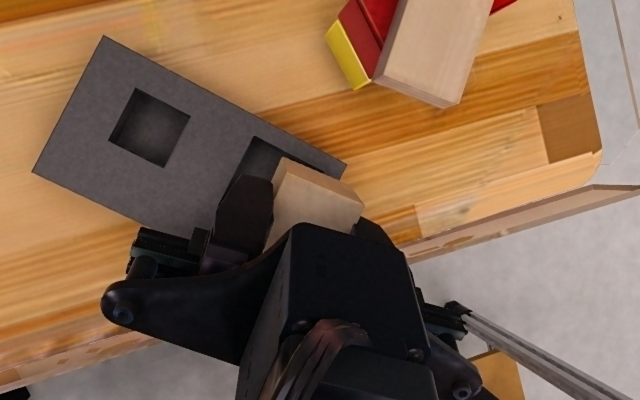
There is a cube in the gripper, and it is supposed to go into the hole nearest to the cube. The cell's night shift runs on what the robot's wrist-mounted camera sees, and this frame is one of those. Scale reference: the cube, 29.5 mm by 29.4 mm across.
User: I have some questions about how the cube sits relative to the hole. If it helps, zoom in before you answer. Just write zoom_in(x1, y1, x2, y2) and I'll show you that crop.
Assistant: zoom_in(180, 50, 480, 350)
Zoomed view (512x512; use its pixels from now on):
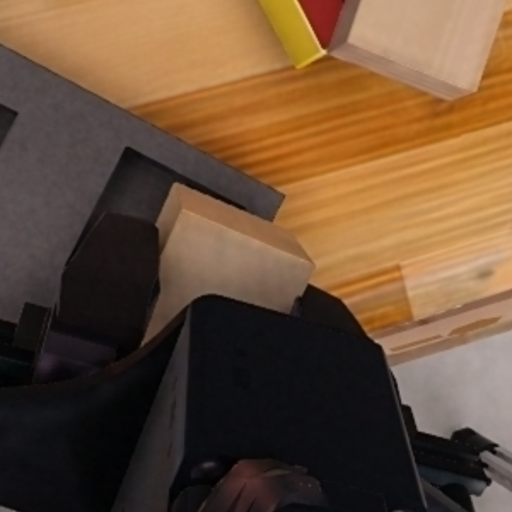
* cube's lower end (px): (207, 264)
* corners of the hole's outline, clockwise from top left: (126, 145), (247, 208), (186, 330), (62, 270)
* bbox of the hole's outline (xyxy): [62, 145, 247, 330]
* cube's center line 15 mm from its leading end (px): (213, 282)
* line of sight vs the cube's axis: 16°
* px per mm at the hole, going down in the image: 4.2
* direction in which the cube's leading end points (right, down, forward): [-0.12, -0.26, 0.96]

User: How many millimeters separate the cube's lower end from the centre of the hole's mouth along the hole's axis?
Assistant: Can't tell exactly from nearly end-on: probably 0 to 11 mm. A look from the side would help.
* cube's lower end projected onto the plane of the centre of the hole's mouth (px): (202, 262)

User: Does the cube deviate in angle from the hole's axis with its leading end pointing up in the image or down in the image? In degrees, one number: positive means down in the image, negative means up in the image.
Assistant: -12

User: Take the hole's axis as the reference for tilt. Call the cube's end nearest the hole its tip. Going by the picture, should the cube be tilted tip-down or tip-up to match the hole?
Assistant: tip-down

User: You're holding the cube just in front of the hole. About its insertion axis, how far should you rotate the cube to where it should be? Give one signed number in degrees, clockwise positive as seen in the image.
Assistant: +4°

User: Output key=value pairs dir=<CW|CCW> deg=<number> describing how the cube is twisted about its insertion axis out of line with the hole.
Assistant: dir=CCW deg=4

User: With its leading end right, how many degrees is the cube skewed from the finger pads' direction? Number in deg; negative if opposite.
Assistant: 0

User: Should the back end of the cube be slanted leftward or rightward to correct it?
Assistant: It should be slanted rightward.

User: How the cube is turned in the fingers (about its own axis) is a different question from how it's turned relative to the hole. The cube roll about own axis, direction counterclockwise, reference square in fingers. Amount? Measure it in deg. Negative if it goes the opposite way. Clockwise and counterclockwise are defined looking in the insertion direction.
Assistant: -6

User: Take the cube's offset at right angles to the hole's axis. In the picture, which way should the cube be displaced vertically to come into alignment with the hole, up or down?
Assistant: Up

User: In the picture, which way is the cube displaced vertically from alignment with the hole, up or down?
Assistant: Down
